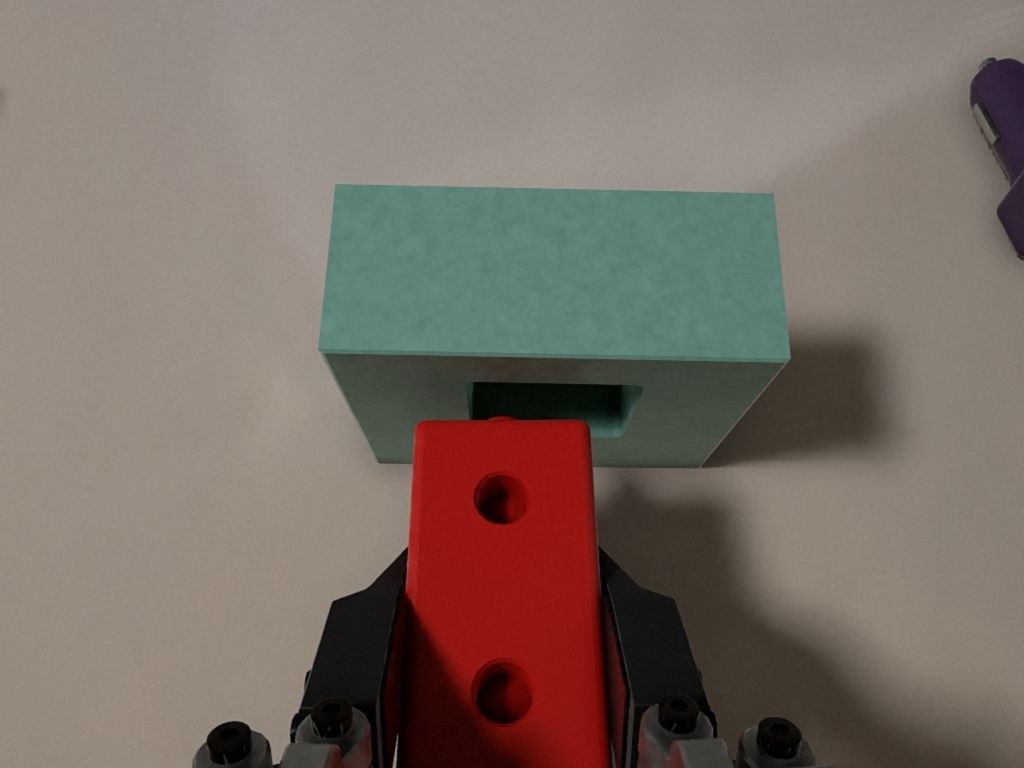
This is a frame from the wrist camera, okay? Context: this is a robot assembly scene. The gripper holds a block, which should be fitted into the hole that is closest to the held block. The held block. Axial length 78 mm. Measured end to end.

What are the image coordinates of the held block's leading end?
x=502, y=422
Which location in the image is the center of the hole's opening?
x=550, y=412
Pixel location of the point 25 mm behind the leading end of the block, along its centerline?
x=502, y=528
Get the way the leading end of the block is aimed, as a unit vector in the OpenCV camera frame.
[-0.01, -0.85, 0.52]
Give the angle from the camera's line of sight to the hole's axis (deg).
71
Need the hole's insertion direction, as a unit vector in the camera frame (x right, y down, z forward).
[0.02, -0.94, 0.35]
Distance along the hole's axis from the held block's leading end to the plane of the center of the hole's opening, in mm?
4 mm
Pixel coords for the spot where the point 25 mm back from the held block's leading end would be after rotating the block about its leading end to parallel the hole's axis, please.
x=499, y=535
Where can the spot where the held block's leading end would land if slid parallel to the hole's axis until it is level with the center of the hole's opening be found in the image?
x=502, y=406
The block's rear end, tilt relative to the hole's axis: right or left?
Right
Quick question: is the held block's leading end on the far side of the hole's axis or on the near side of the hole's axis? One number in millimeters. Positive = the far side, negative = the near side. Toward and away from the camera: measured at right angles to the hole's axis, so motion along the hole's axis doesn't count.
-3
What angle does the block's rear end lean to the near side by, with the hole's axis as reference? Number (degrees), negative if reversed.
11
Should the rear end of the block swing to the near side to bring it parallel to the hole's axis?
No
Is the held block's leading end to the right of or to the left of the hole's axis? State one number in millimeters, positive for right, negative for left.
-11
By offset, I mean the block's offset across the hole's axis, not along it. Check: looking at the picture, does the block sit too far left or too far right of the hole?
Too far left
